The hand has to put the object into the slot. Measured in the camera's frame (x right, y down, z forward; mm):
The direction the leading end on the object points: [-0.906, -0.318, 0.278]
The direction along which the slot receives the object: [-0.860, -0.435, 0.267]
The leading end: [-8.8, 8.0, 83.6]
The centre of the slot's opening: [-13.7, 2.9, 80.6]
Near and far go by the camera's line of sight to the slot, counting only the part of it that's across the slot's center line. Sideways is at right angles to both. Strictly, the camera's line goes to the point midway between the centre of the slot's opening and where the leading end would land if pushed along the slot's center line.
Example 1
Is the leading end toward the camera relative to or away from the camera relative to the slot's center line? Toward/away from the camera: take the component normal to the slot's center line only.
Away
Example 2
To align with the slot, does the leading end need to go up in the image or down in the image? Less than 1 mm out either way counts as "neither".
Up
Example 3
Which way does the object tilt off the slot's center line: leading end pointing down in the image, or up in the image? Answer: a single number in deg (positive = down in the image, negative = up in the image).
7
